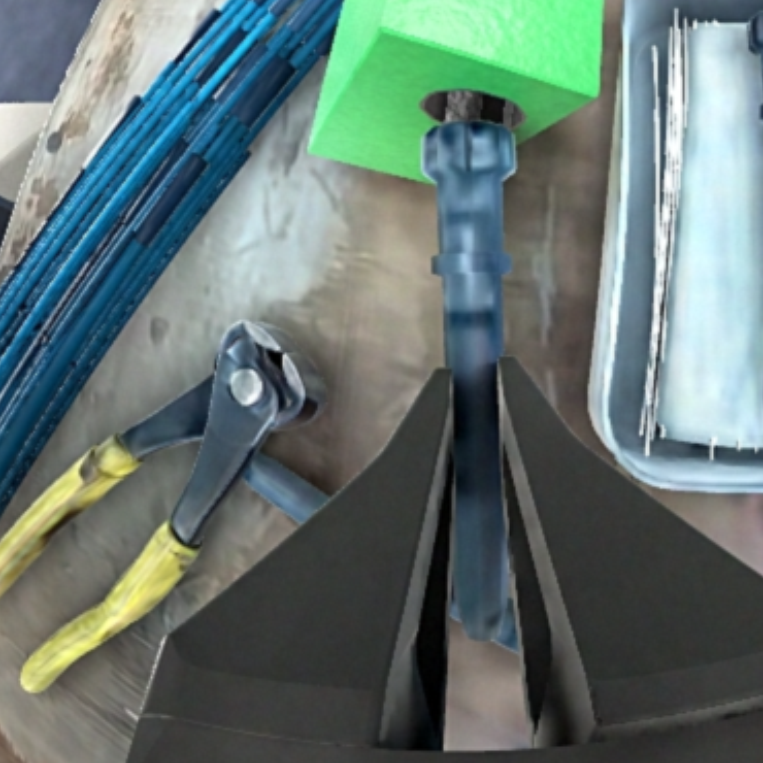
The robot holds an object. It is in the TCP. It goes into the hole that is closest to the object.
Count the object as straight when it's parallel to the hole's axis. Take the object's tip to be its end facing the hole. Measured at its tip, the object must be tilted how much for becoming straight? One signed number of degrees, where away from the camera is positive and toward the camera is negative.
+5°
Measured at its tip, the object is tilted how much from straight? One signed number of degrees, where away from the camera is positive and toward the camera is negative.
-5°
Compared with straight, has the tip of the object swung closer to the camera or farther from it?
closer
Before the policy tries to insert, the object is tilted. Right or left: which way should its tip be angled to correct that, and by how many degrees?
Right, 9 degrees
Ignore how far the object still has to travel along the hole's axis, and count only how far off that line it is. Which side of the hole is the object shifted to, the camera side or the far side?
The far side, 4.0 mm.
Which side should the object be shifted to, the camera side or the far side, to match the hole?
The camera side, 4.0 mm.
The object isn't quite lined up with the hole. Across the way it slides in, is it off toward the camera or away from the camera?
away
